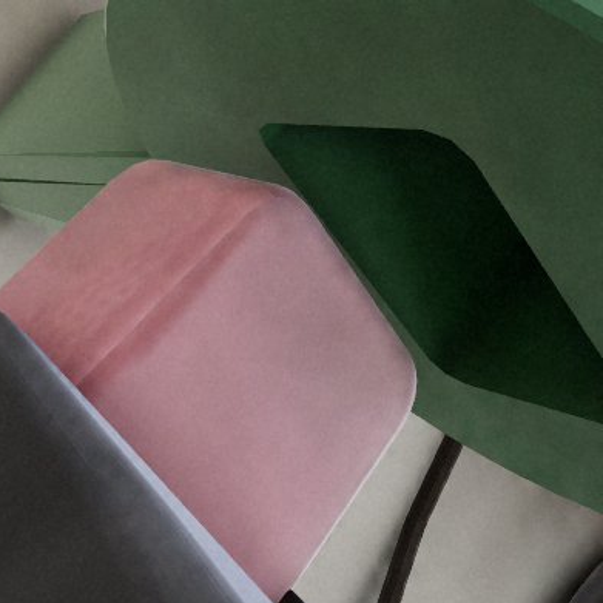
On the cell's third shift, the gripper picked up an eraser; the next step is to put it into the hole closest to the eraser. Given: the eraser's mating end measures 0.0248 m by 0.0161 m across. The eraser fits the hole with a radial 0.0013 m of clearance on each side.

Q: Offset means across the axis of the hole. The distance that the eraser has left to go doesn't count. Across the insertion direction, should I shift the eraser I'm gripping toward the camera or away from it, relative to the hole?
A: I should shift it toward the camera.
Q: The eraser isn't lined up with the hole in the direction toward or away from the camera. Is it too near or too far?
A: Too far
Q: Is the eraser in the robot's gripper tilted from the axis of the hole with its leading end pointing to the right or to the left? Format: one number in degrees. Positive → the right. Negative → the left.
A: 0
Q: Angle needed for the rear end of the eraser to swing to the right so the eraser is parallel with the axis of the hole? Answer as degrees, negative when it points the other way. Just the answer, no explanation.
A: 0
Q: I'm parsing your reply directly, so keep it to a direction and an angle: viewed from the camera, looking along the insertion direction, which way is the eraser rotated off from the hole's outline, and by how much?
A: clockwise 5°
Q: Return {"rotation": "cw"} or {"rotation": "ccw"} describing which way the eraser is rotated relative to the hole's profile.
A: {"rotation": "cw"}
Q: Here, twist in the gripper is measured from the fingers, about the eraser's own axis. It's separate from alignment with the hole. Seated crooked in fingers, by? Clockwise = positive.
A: +5°
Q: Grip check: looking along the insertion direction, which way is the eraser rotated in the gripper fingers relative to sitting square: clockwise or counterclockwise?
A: Clockwise
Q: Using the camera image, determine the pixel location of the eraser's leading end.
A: [294, 254]
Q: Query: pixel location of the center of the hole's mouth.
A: [447, 278]
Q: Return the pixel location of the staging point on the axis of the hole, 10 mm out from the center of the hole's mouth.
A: [356, 395]
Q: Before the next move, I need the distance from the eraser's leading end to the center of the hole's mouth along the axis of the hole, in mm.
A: 4
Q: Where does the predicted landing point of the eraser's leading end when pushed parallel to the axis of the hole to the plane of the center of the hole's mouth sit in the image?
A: [325, 215]
